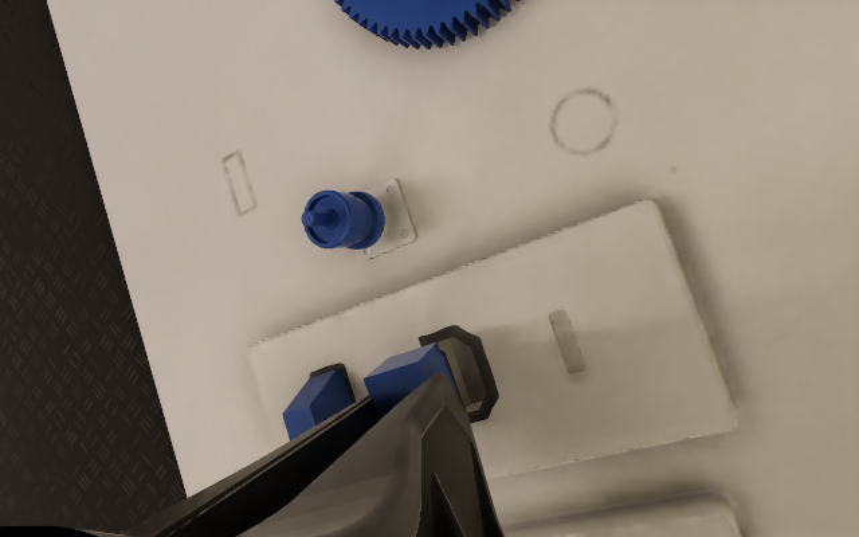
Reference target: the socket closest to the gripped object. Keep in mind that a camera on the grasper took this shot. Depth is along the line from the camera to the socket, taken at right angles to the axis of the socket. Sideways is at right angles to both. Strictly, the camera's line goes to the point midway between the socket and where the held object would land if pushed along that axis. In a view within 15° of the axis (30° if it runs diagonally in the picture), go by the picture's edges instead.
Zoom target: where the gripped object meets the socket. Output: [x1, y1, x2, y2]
[350, 330, 510, 490]
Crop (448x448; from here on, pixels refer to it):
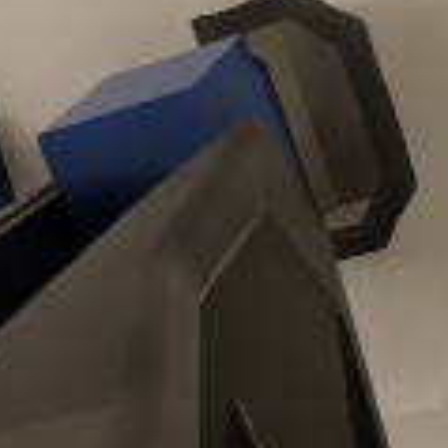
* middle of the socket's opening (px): (309,125)
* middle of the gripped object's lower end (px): (247,143)
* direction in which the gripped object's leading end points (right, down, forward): [0.24, -0.11, 0.97]
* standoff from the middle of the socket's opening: 4.3 mm
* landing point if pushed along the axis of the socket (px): (266,131)
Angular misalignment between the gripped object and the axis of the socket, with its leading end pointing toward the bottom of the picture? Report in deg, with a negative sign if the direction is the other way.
-8
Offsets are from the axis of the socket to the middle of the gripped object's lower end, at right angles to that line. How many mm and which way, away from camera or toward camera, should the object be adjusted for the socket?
3.8 mm toward the camera.
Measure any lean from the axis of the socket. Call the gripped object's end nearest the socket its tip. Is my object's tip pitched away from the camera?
Yes.
